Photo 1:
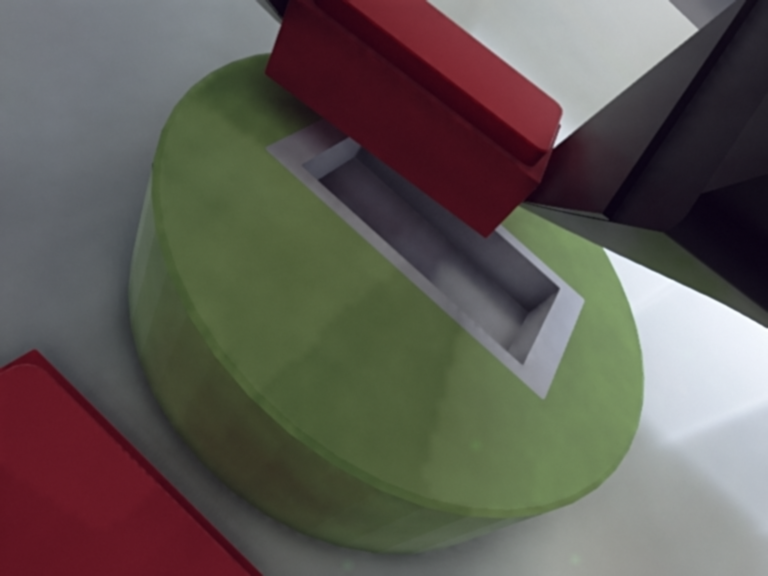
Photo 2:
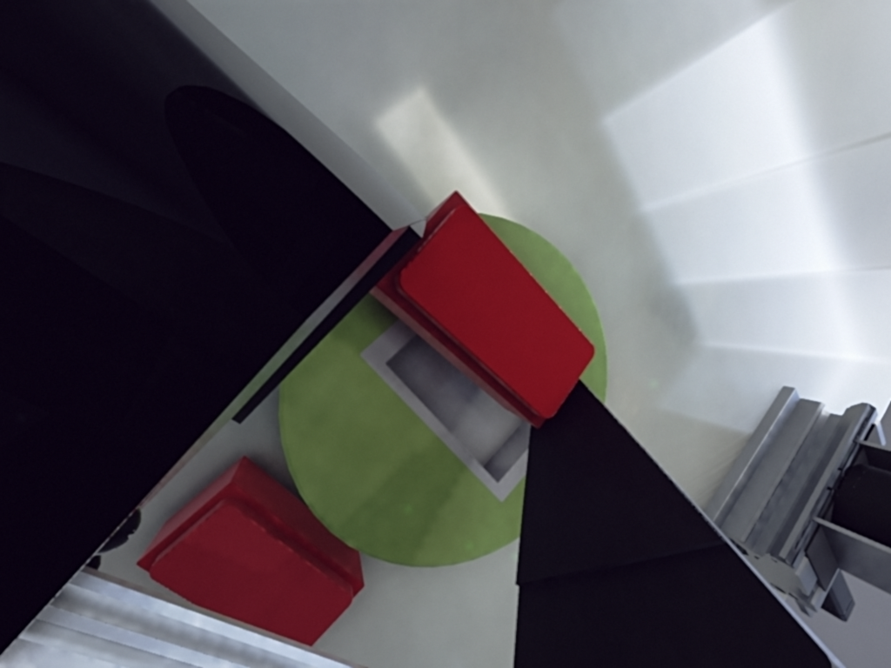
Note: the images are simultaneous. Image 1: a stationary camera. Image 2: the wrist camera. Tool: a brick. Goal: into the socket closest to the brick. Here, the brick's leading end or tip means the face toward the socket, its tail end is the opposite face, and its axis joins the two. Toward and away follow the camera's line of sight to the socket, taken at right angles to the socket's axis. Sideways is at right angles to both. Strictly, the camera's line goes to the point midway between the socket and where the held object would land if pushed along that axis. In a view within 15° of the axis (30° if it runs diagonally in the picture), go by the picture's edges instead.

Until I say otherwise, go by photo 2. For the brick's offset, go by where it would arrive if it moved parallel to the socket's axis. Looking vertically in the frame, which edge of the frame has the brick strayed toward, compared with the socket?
The top edge

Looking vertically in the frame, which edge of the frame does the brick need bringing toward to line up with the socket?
The bottom edge

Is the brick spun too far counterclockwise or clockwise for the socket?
Counterclockwise

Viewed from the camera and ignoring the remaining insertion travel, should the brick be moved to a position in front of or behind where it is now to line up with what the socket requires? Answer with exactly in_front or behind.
behind
